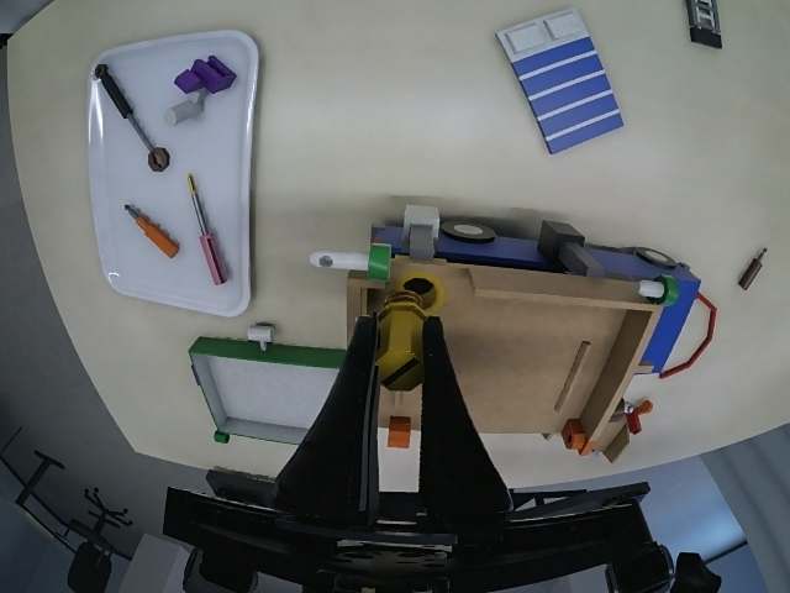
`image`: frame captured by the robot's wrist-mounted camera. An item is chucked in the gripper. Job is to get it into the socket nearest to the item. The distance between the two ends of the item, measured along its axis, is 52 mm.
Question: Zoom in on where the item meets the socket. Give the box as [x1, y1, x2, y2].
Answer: [320, 240, 500, 420]
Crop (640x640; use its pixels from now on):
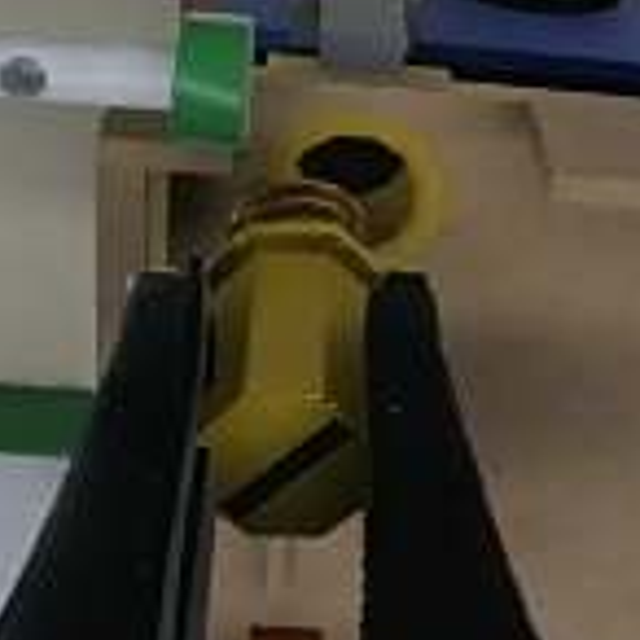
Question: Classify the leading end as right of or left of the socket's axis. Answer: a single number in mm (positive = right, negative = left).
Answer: -7
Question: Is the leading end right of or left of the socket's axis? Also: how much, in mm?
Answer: Left, 7 mm
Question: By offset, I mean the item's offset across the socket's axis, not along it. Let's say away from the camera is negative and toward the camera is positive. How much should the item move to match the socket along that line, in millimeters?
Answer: -4 mm
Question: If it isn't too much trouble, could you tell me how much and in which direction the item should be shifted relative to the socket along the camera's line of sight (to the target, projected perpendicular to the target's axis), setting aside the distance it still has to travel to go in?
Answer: 4 mm away from the camera
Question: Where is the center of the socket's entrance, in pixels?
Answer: (350, 198)
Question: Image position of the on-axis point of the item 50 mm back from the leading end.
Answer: (285, 457)
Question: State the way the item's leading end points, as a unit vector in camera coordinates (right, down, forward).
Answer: [0.05, -0.47, 0.88]
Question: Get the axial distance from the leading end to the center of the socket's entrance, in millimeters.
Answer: 15 mm
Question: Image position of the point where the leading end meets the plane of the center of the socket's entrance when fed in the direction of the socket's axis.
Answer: (301, 173)
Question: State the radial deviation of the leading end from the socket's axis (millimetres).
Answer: 8 mm
